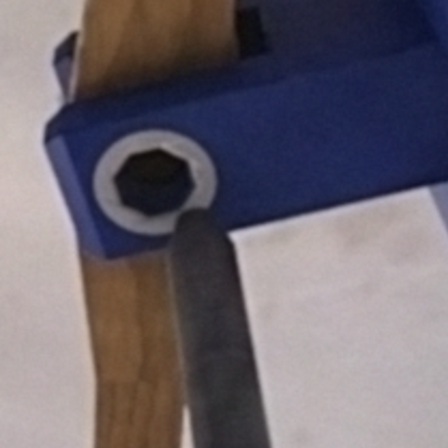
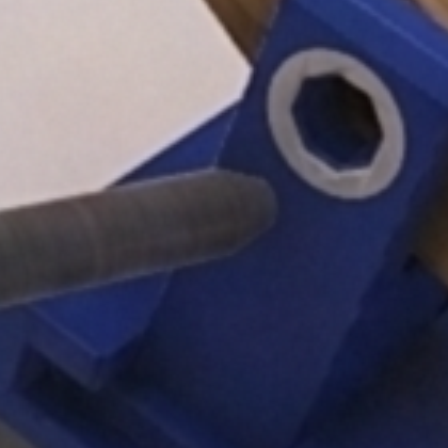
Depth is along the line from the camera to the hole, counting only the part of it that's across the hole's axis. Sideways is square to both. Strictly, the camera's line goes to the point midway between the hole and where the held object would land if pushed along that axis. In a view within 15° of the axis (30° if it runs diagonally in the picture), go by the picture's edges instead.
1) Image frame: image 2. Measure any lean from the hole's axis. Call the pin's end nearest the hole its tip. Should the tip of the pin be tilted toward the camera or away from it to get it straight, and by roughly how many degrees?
Away from the camera, 8°
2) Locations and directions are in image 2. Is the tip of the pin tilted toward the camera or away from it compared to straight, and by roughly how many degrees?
Toward the camera, 8°
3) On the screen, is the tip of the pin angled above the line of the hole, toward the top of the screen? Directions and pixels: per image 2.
No
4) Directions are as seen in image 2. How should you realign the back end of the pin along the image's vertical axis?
Tilt it down
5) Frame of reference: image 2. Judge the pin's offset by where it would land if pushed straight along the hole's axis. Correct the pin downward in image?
No
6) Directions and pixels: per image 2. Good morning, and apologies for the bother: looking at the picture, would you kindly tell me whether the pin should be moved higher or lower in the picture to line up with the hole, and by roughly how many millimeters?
Higher, by 2 mm
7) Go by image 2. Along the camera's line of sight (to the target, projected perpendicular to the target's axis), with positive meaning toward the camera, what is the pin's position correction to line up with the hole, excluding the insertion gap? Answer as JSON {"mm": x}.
{"mm": 4}
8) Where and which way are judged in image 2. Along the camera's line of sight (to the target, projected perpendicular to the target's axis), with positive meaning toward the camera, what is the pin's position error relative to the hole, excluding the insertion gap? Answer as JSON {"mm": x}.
{"mm": -4}
